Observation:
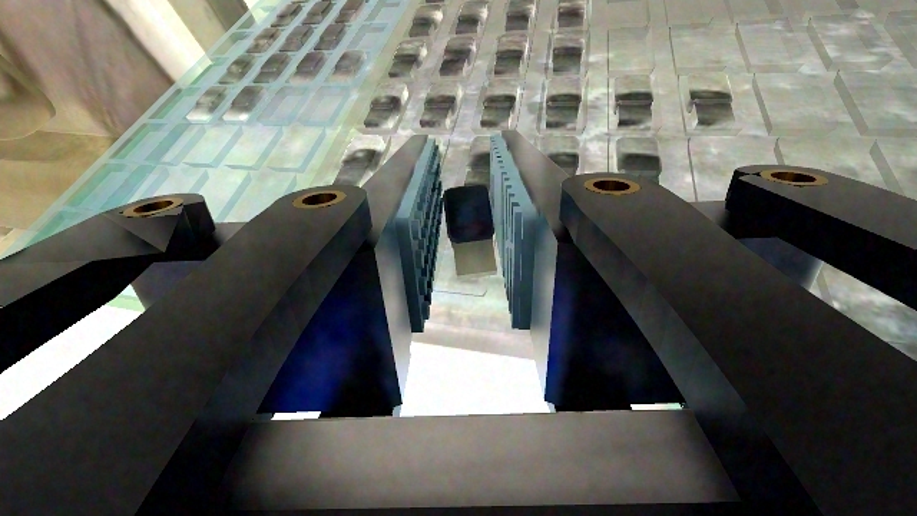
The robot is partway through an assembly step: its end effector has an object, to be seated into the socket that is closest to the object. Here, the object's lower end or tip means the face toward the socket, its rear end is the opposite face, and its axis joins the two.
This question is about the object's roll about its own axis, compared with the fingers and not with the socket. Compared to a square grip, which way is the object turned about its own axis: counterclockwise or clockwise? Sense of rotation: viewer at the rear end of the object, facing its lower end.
counterclockwise
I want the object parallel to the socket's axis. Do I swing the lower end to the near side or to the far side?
near side
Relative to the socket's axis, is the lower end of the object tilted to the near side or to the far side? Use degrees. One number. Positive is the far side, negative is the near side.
15
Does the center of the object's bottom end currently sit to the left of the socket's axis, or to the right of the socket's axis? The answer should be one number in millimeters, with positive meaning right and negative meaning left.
3
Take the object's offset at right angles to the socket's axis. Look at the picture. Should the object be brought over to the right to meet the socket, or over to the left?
left
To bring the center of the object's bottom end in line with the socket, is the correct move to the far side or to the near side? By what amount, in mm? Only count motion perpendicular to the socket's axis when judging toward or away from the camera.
0 mm
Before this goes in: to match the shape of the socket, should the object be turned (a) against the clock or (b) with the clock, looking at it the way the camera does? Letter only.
b
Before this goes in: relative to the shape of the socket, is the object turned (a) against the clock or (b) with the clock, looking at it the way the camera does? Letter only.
a
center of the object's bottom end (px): (470, 235)
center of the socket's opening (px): (465, 246)
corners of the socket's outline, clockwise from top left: (448, 205), (502, 208), (485, 295), (425, 288)
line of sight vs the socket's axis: 35°
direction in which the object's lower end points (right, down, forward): [0.06, 0.32, 0.95]
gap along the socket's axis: 6 mm
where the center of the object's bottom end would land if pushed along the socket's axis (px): (473, 245)
